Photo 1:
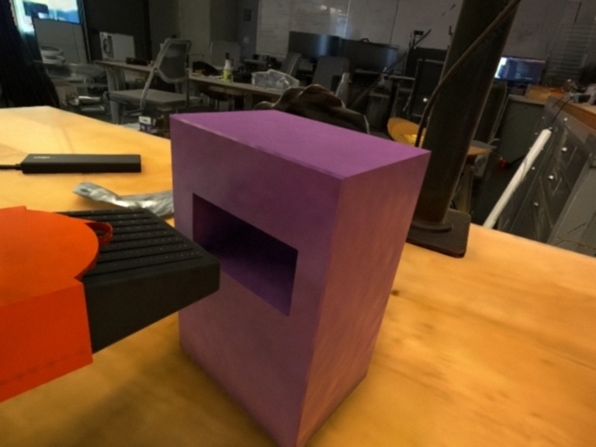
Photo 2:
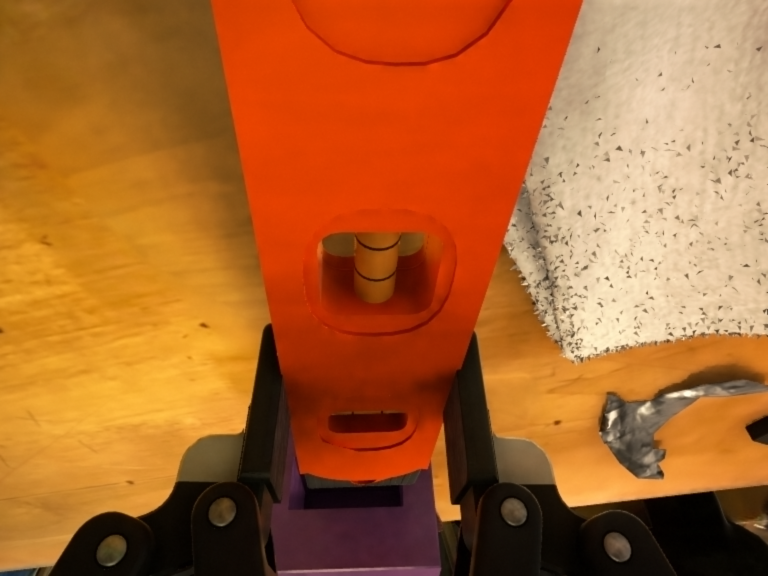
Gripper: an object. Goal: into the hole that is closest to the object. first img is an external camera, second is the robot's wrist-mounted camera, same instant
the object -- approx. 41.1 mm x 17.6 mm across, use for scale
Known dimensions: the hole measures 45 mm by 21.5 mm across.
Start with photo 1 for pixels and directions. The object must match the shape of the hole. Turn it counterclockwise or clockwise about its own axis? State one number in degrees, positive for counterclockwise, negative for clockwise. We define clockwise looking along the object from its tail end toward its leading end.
-2
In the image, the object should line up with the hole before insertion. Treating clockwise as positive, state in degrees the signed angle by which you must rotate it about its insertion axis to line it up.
+2°
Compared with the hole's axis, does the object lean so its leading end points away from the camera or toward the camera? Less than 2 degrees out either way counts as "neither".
neither
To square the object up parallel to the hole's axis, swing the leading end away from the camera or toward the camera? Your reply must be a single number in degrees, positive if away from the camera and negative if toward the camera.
1
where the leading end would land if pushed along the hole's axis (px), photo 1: [223, 229]
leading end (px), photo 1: [180, 243]
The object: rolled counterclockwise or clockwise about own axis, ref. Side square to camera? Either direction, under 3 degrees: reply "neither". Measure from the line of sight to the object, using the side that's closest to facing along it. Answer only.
clockwise
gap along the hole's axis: 14.4 mm
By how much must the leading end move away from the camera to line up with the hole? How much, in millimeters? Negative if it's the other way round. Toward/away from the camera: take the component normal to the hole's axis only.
-2.5
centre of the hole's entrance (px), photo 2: [347, 480]
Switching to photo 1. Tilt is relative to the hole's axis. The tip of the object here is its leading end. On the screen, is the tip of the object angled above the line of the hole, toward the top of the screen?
No
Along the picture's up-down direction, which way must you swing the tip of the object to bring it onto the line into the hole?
Upward
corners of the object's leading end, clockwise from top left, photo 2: [308, 466], [412, 462], [414, 485], [307, 489]
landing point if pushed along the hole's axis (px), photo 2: [362, 491]
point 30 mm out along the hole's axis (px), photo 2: [341, 446]
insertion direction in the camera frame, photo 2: [0.01, 0.69, 0.73]
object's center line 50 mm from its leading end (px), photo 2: [365, 415]
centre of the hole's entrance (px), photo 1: [236, 250]
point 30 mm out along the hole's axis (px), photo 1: [137, 291]
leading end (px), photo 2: [361, 476]
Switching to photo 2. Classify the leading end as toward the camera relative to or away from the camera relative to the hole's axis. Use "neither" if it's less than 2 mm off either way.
toward
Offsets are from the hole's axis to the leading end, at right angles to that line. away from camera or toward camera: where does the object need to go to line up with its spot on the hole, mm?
away from camera, 5.2 mm
